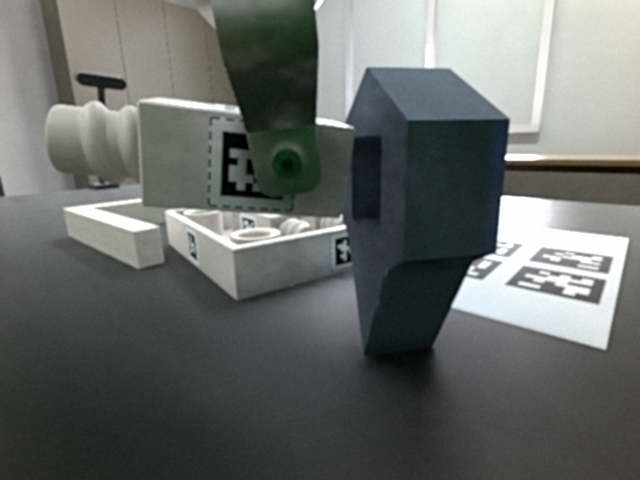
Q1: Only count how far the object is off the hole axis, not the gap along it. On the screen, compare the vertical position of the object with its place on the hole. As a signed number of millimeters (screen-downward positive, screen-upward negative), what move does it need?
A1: +6.2 mm

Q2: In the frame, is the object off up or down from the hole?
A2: up

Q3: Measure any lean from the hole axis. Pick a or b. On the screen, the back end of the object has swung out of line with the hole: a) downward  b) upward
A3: b

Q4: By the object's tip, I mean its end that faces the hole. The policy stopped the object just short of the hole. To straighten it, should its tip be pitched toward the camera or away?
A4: Its tip should be pitched toward the camera.

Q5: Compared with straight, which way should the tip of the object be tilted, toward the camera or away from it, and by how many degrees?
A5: Toward the camera, 2°

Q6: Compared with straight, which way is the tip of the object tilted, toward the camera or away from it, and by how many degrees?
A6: Away from the camera, 2°
